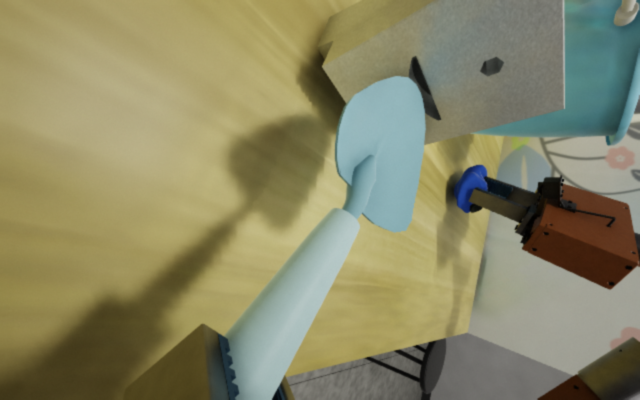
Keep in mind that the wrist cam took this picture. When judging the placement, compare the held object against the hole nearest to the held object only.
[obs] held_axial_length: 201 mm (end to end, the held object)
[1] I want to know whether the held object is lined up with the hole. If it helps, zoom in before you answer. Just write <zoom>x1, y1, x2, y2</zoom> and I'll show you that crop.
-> <zoom>230, 0, 600, 370</zoom>
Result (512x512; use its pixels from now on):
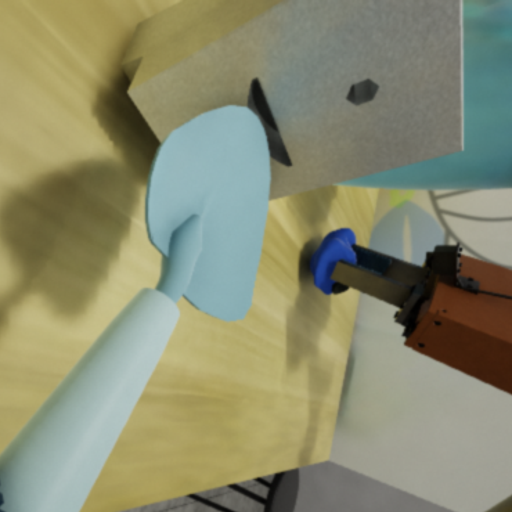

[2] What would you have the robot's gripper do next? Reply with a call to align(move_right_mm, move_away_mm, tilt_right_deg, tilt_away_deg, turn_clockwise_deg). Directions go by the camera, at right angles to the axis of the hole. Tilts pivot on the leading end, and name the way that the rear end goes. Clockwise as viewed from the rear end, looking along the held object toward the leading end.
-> align(0.2, 0.3, 16, 7, 0)
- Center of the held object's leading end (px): [263, 132]
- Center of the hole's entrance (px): [264, 130]
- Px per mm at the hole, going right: 2.4
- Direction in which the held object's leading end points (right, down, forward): [0.54, -0.69, 0.48]
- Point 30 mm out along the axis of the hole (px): [259, 175]
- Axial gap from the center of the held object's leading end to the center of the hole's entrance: 2.0 mm
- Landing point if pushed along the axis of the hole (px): [263, 129]
